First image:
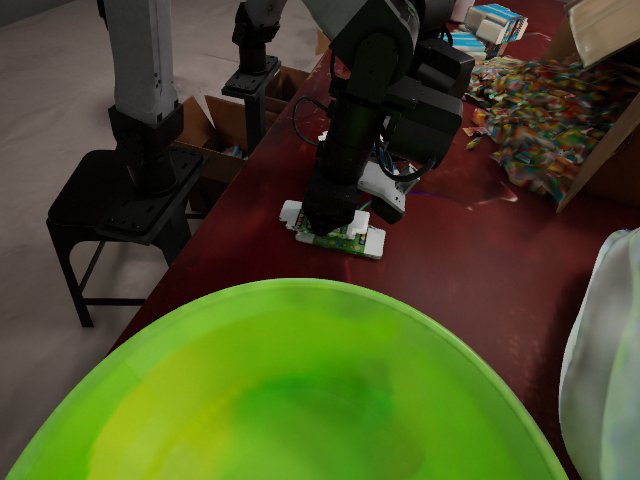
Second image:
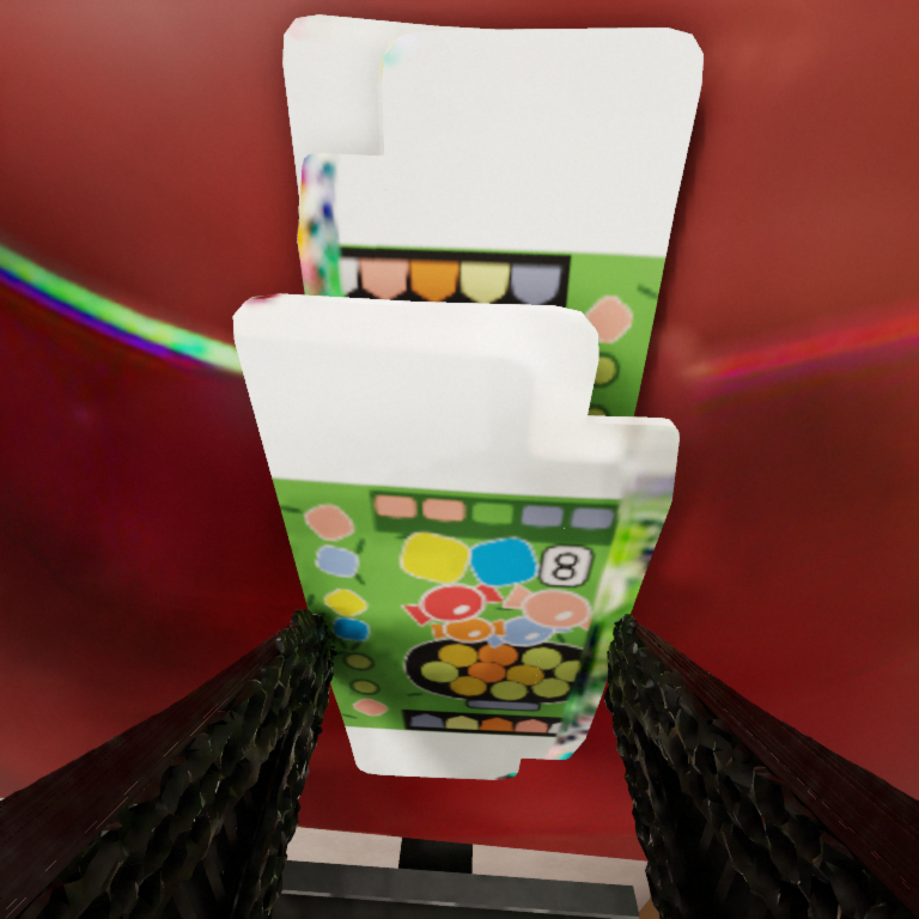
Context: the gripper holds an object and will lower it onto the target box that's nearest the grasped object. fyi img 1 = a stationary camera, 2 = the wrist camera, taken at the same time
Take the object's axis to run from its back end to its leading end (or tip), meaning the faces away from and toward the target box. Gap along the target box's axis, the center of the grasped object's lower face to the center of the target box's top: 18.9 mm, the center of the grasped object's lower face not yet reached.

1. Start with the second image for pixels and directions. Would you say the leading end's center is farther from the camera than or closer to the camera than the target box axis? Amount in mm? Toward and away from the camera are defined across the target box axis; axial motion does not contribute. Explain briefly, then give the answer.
The second image: leading end at [466, 631], target box at [473, 457]
The first image: leading end at [323, 220], target box at [341, 232]
Let g be the gap along the axis, d the offset away from the second image's camera, and s the offset to the right in the second image
s ≈ 0.2 mm
In the second image it looks 35.4 mm out along the axis: 0.51 g + 0.86 d = 35.4
In the first image it looks 13.0 mm out along the axis: 0.68 g + 0.01 d - 0.73 s = 13.0
Solving: g = 18.9 mm, d = 30.0 mm
Final answer: farther, 30.0 mm
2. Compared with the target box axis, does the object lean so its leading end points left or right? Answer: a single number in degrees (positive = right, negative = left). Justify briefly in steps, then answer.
Leading end at [466, 631]
10 mm back along its center line: [464, 678]
If it were straight, that would be at [464, 676]
The difference has a component of 0.6 px right
At about 5.4 px/mm, that's 0.6 / 5.4 = 0.1 mm
Its back end leans asin(0.1 / 10) = 1° that way, so its leading end points left
Final answer: -1
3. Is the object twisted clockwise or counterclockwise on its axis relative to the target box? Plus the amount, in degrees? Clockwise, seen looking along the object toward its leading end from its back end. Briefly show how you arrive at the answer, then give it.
Across its leading end, its midline runs from [317, 625] to [616, 637]
Matched to the target box, that would run from [317, 624] to [616, 638]
So it's rolled about 0°
Final answer: 0°
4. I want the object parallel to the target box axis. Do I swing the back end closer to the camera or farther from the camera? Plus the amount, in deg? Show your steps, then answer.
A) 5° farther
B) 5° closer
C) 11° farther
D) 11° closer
If it were straight, the object would be seen about 51° from end-on
It's seen about 56° from end-on
Its back end leans 56 - 51 = 5° farther from the camera, so its leading end points closer to the camera
Final answer: B
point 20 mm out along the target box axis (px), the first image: [343, 223]
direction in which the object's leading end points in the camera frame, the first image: [-0.02, 0.65, 0.76]
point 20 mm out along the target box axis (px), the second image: [470, 517]
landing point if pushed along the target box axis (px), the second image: [468, 565]
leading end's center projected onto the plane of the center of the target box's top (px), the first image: [322, 228]
